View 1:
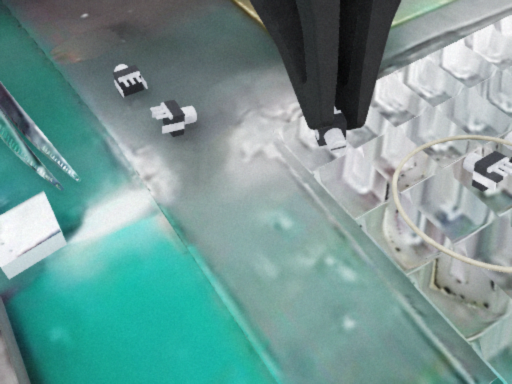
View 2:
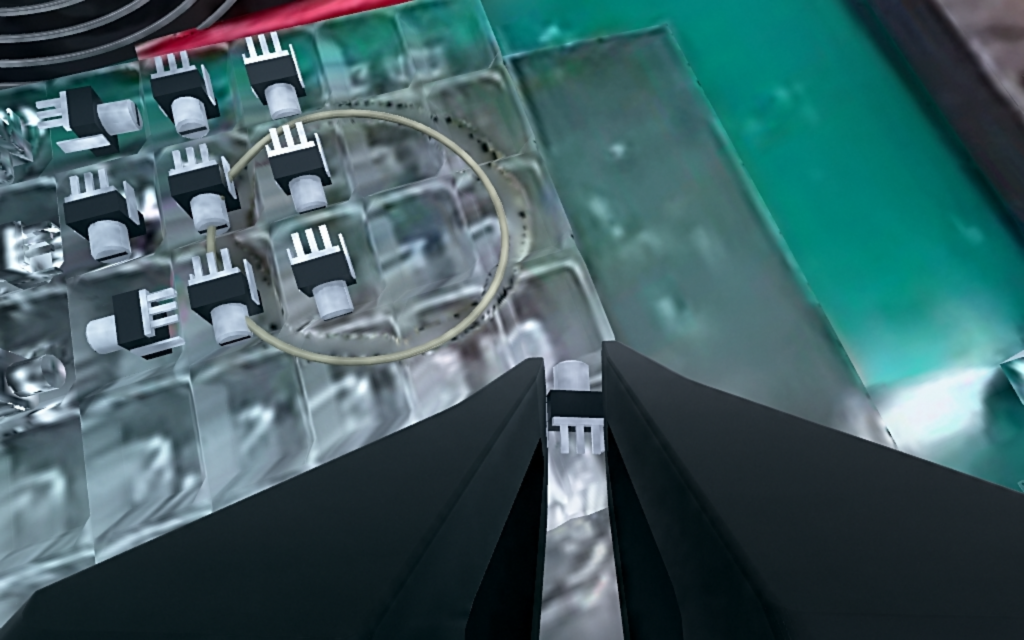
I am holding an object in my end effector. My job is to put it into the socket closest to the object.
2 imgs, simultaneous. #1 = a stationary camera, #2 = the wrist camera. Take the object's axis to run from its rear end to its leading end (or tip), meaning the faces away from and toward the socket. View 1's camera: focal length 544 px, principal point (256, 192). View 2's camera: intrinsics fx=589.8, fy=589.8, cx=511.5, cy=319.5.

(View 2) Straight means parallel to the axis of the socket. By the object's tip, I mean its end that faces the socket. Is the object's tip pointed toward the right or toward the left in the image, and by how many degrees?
Toward the left, 5°
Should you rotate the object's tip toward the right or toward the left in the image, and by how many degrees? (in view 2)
Toward the right, 5°
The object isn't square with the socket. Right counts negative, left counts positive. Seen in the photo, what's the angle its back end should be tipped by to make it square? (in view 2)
5°
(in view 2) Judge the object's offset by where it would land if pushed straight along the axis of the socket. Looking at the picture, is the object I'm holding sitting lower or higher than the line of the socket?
higher
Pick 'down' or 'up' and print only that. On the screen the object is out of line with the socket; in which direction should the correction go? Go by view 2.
down
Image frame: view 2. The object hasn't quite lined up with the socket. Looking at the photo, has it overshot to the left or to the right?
It has overshot to the left.
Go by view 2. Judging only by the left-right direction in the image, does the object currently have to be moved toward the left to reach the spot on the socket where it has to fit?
No
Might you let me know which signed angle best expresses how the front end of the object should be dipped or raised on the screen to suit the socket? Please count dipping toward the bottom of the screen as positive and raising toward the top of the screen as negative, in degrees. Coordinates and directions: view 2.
-5°
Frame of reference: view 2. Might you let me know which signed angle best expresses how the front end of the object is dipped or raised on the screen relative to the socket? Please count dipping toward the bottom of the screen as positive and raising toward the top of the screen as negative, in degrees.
+5°
